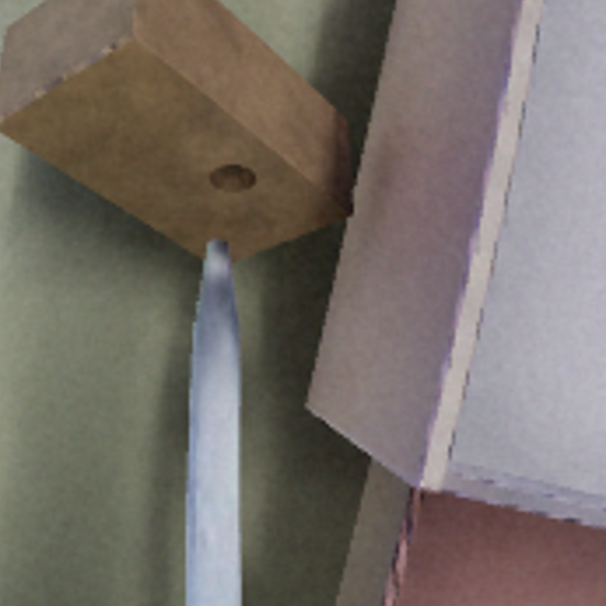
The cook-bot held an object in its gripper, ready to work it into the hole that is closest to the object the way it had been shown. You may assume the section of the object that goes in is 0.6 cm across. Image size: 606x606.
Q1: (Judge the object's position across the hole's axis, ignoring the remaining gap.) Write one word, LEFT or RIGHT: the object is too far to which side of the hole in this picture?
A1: LEFT
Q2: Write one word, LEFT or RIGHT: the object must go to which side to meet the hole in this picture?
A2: RIGHT
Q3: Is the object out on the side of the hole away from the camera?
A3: Yes
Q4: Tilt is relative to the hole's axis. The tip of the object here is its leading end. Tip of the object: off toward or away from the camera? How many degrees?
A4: Away, 6°
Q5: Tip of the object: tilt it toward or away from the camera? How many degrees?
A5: Toward, 6°
